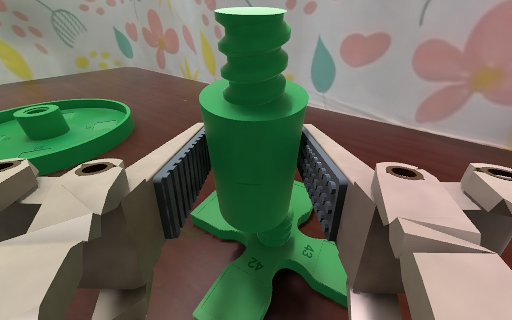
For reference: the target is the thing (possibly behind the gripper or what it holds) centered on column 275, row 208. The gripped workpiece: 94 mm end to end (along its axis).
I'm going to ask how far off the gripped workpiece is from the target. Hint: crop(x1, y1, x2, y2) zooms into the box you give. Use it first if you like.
crop(140, 110, 340, 310)
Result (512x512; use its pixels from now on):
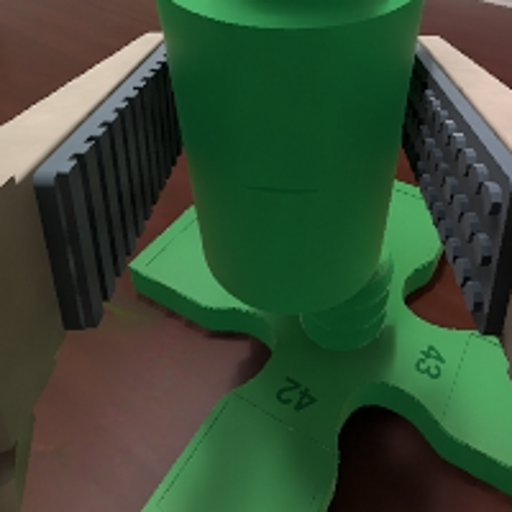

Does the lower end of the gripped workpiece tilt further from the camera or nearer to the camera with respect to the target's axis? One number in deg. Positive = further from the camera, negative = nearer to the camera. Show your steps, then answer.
Lower end at (292, 232)
50 mm back along its center line: (291, 52)
If it were straight, that would be at (296, 36)
The difference has a component of 14.8 px nearer to the camera
At about 2.44 px/mm, that's 14.8 / 2.44 = 6.1 mm
Its upper end leans asin(6.1 / 50) = 7° that way, so its lower end points further from the camera
Final answer: +7

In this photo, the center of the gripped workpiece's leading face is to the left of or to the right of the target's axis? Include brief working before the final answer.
Lower end at (292, 232), target at (347, 252)
Gap along the axis ≈ 11.5 mm
Pushed straight on, it lands at (291, 265)
Its miss has a component of 54.5 px to the left
Scale that way ≈ 3.98 px/mm
Offset = 54.5 / 3.98 = 13.7 mm
Final answer: left

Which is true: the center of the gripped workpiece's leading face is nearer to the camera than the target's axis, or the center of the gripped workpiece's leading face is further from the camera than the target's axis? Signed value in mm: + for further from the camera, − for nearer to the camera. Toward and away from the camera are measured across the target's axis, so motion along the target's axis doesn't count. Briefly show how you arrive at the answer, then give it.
Lower end at (292, 232), target at (347, 252)
Gap along the axis ≈ 11.5 mm
Pushed straight on, it lands at (291, 265)
Its miss has a component of 17.6 px nearer to the camera
Scale that way ≈ 3.04 px/mm
Offset = 17.6 / 3.04 = 5.8 mm
Final answer: -5.8

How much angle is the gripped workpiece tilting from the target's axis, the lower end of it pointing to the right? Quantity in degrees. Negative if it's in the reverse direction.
0

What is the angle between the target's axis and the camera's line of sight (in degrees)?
43°

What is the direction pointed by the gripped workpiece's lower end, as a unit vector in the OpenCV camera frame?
[0.00, 0.75, 0.66]
